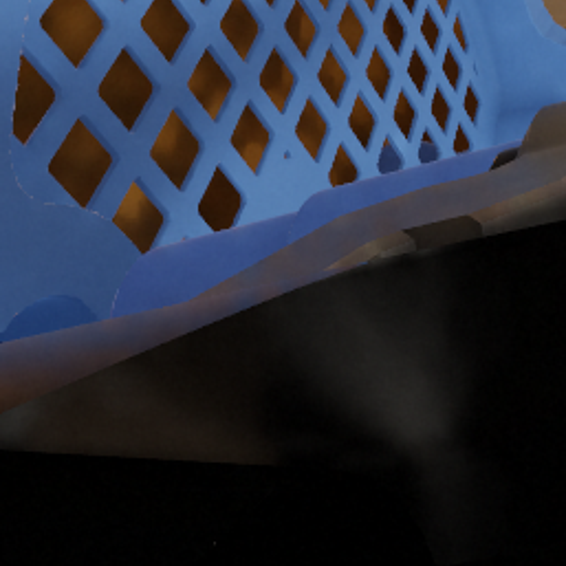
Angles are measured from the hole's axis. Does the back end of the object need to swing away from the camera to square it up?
No

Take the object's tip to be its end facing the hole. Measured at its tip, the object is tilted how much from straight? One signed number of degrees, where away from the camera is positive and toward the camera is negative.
-2.3°

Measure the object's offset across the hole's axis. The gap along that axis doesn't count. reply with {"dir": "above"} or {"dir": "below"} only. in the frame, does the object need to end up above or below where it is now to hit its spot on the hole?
{"dir": "below"}

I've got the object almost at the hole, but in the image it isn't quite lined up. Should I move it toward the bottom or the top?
bottom

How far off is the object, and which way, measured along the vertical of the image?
3.2 mm toward the top

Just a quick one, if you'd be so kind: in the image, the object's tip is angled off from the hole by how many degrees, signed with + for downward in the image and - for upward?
+2.2°
